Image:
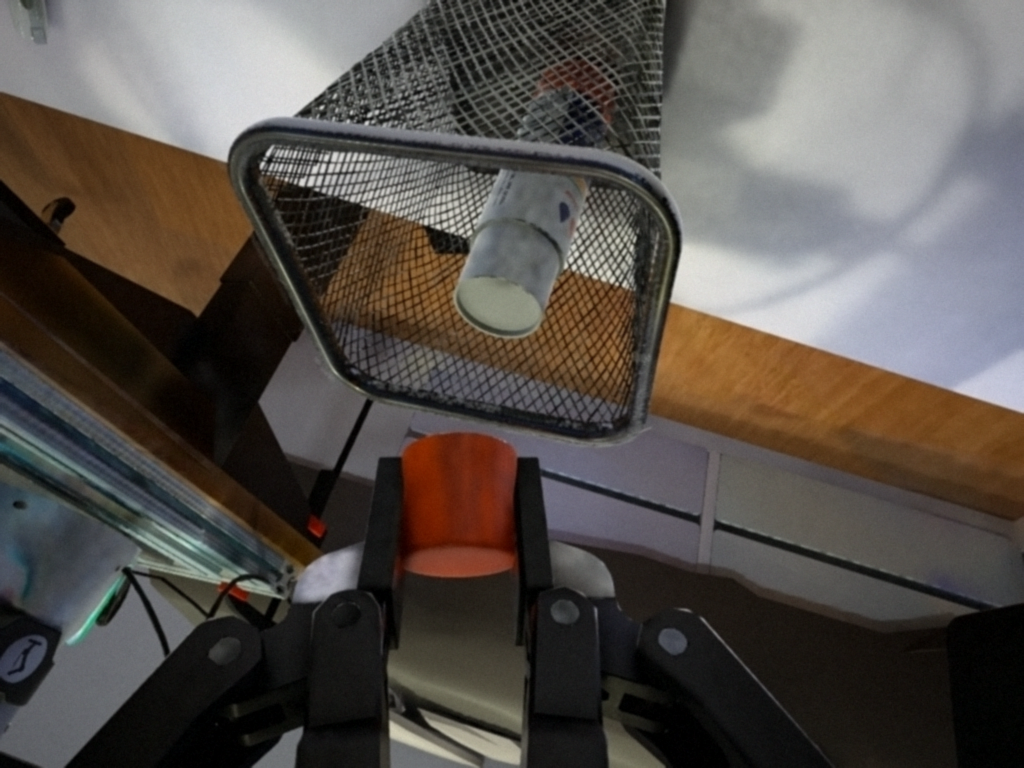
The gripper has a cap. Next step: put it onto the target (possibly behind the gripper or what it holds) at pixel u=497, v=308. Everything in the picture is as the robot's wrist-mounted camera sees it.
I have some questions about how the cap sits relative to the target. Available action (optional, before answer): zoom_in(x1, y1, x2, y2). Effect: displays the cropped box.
zoom_in(320, 200, 750, 630)
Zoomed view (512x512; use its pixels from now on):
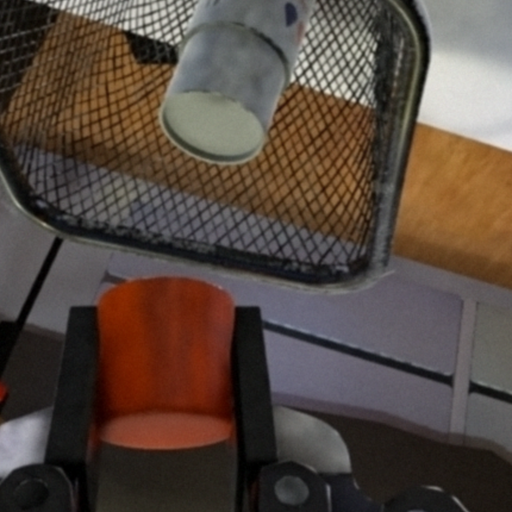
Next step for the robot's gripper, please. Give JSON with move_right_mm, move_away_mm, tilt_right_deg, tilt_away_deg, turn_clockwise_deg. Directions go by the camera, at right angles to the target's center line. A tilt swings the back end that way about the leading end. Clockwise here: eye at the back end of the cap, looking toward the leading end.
{"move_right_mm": -3.9, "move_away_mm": -9.9, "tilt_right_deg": -17, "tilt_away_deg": 1, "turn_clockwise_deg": 0}
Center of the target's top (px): [211, 129]
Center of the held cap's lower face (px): [166, 306]
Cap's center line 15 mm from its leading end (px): [165, 378]
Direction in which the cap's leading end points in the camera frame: [-0.03, -0.86, 0.51]
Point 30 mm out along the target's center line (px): [168, 242]
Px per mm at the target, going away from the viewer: 2.9
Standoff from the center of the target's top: 38.5 mm
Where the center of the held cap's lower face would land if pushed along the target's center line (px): [218, 160]
